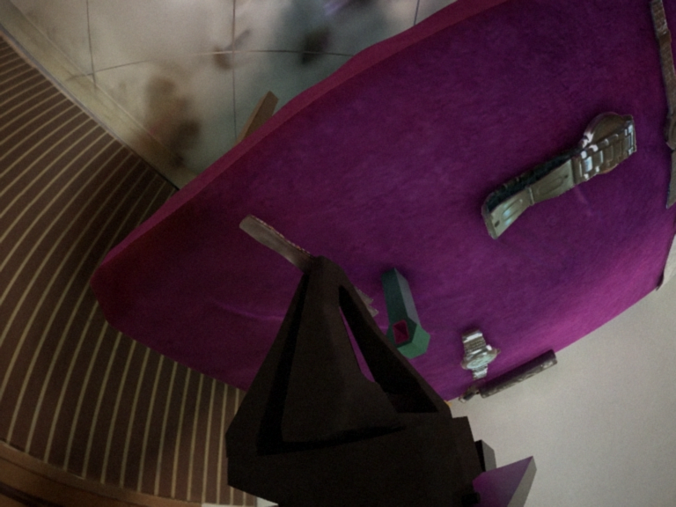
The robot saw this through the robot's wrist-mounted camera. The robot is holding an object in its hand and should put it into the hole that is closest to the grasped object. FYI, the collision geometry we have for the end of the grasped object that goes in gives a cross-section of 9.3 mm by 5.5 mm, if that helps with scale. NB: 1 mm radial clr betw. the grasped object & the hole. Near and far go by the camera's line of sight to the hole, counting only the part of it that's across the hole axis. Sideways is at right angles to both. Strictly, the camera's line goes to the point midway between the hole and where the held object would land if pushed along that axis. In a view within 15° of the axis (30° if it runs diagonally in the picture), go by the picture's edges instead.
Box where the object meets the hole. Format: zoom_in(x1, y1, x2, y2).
zoom_in(330, 280, 430, 380)
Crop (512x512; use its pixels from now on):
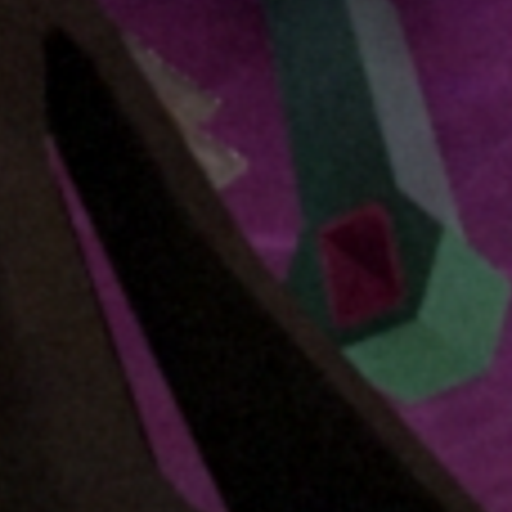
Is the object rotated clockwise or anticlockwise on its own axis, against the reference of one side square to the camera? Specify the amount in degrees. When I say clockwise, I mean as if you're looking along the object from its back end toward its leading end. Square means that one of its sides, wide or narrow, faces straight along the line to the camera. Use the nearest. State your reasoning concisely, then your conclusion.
Across its leading end, its midline runs from (199, 162) to (237, 135)
Square to the camera, that would run from (204, 169) to (232, 128)
So it's rolled about 26° clockwise
Answer: Clockwise, 26°
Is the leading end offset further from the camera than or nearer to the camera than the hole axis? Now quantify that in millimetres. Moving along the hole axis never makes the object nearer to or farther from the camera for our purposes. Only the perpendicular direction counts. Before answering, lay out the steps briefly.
Leading end at (218, 149), hole at (359, 264)
Gap along the axis ≈ 26.0 mm
Pushed straight in, it lands at (342, 245)
Its miss has a component of 24.7 px further from the camera
Scale that way ≈ 7.08 px/mm
Offset = 24.7 / 7.08 = 3.5 mm
Answer: Further, 3.5 mm
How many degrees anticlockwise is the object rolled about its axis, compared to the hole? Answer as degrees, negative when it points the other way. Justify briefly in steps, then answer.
Across its leading end, its midline runs from (199, 162) to (237, 135)
Matched to the hole, that would run from (198, 159) to (238, 138)
So it's rolled about 11° anticlockwise
Answer: 11
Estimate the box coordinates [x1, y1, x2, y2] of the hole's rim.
[322, 208, 399, 320]
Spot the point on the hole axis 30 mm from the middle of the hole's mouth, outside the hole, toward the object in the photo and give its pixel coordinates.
(214, 151)
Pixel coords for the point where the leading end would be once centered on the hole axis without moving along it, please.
(235, 168)
